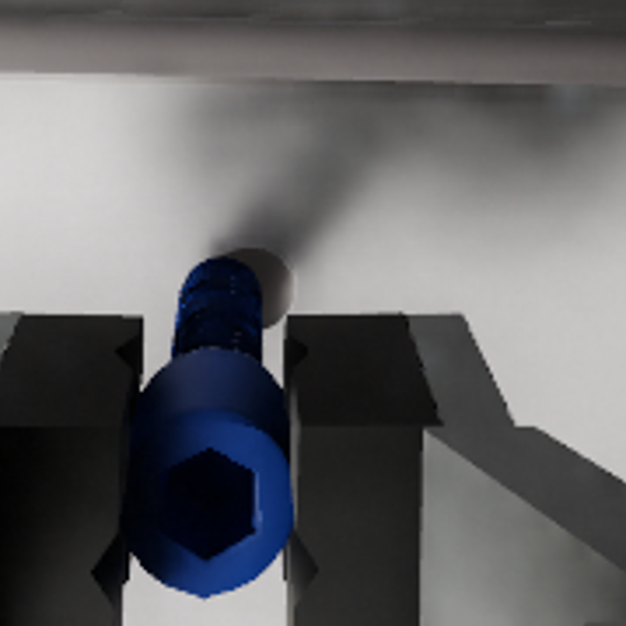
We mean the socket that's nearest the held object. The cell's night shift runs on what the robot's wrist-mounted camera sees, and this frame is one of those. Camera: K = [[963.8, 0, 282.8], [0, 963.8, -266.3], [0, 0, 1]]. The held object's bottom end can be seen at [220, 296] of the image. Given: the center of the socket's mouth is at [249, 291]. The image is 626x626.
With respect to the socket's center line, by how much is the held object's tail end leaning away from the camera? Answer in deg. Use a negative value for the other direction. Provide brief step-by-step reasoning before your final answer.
Leading end at [220, 296]
20 mm back along its center line: [212, 426]
If it were straight, that would be at [209, 474]
The difference has a component of 43.4 px toward the camera
At about 11.45 px/mm, that's 43.4 / 11.45 = 3.8 mm
Its tail end leans asin(3.8 / 20) = 11° that way, so its leading end points away from the camera
So: -11
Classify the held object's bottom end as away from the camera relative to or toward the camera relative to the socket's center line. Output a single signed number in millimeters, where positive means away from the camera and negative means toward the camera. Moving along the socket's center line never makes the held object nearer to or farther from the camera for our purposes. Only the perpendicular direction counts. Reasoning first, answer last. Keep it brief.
Leading end at [220, 296], socket at [249, 291]
Gap along the axis ≈ 1.0 mm
Pushed straight in, it lands at [221, 289]
Its miss has a component of 1.2 px toward the camera
Scale that way ≈ 9.18 px/mm
Offset = 1.2 / 9.18 = 0.1 mm
So: -0.1
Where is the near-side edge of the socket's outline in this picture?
[251, 249]
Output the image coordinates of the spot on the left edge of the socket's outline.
[204, 290]
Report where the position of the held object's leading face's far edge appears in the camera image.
[218, 338]
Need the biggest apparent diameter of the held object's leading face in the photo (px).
85
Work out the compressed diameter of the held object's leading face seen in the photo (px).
81
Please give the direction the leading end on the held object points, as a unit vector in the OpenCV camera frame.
[-0.03, 0.07, 1.00]
